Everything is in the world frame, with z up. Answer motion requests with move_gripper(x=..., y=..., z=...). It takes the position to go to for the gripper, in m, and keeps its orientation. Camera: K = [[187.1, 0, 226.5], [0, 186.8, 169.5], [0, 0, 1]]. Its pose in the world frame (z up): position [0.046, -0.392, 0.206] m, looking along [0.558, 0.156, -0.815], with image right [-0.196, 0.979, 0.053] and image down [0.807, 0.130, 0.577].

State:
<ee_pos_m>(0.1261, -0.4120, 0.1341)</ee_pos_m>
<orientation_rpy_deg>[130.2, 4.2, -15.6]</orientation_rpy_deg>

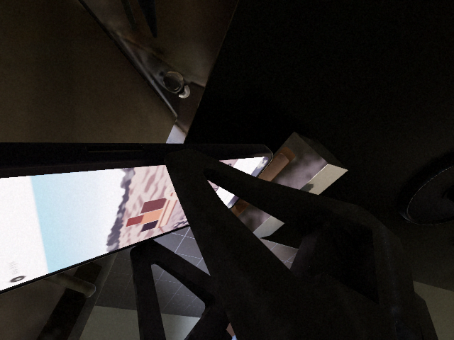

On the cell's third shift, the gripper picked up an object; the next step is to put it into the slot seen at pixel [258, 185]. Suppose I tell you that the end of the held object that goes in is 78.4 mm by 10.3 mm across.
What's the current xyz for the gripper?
(0.1261, -0.4120, 0.1341)

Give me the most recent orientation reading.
[130.2, 4.2, -15.6]

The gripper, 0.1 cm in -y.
move_gripper(x=0.1261, y=-0.4130, z=0.1341)
